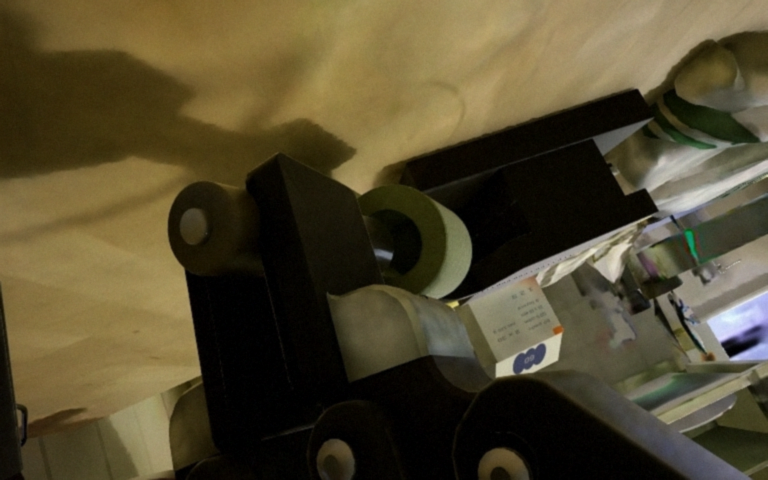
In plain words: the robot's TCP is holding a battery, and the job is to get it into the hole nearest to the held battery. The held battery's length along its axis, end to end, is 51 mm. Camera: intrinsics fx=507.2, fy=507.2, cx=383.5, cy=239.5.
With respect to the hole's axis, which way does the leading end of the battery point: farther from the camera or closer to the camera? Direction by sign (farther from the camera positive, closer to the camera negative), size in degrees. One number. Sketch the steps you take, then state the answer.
Leading end at x=368, y=247
50 mm back along its center line: x=204, y=233
If it were straight, that would be at x=228, y=217
The difference has a component of 20.0 px farther from the camera
At about 5.8 px/mm, that's 20.0 / 5.8 = 3.4 mm
Its rear end leans asin(3.4 / 50) = 4° that way, so its leading end points closer to the camera
=> -4

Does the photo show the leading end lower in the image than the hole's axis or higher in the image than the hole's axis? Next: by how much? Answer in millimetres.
2.1 mm lower

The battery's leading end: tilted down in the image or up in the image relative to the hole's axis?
Up

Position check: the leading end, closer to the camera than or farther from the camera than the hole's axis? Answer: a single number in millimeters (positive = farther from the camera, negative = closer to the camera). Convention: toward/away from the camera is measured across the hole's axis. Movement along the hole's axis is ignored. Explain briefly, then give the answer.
Leading end at x=368, y=247, hole at x=389, y=242
Gap along the axis ≈ 4.1 mm
Pushed straight in, it lands at x=375, y=248
Its miss has a component of 12.3 px farther from the camera
Scale that way ≈ 3.94 px/mm
Offset = 12.3 / 3.94 = 3.1 mm
=> 3.1
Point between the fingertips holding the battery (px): x=270, y=207
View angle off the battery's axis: 27 degrees
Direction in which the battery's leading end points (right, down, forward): [0.43, 0.05, 0.90]
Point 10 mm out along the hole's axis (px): x=373, y=238
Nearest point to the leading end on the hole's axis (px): x=382, y=241
